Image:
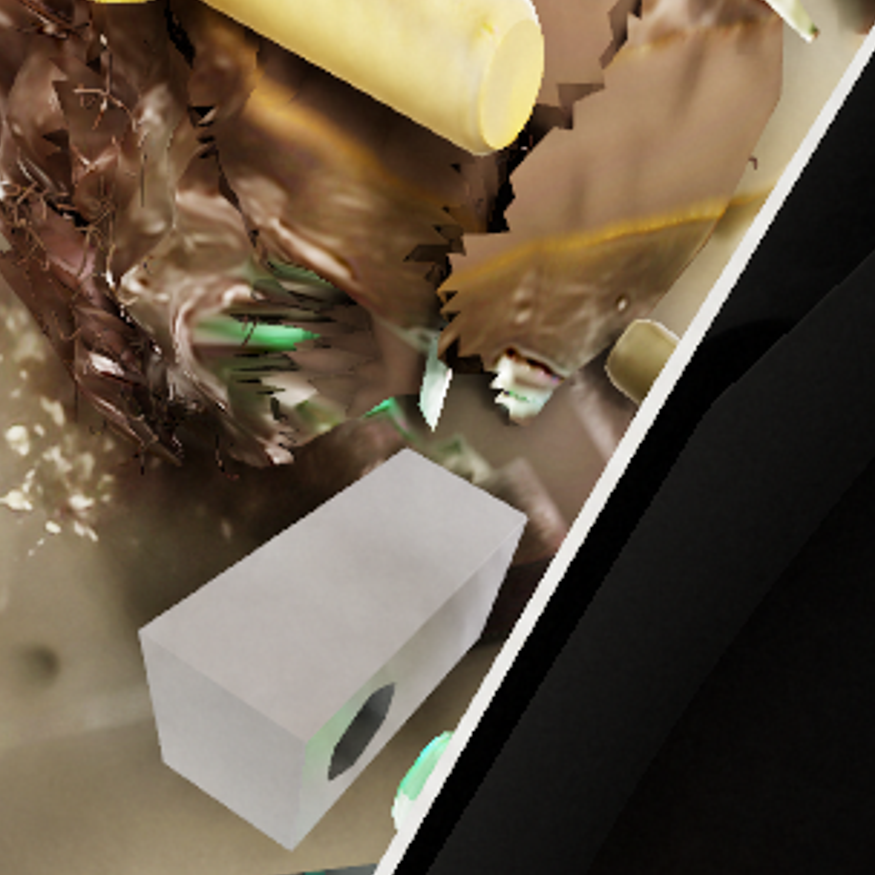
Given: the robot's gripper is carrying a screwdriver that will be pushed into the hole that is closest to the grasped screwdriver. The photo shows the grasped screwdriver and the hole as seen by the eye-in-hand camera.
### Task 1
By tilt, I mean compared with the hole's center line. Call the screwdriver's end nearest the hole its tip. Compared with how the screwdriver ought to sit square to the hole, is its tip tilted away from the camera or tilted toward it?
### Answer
Away from the camera
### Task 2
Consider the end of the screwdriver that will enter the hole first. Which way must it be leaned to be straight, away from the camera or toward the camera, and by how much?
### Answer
Toward the camera, 4°
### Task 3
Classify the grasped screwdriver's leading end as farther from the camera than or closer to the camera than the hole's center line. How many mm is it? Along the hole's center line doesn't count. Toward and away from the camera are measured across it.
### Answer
Can't tell exactly from this view: somewhere between 2.0 mm closer and 9.0 mm farther. I'd look again from closer, or from another side.
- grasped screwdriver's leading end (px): (417, 769)
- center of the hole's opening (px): (362, 731)
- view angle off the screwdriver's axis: 78°
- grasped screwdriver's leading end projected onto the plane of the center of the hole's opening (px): (362, 733)
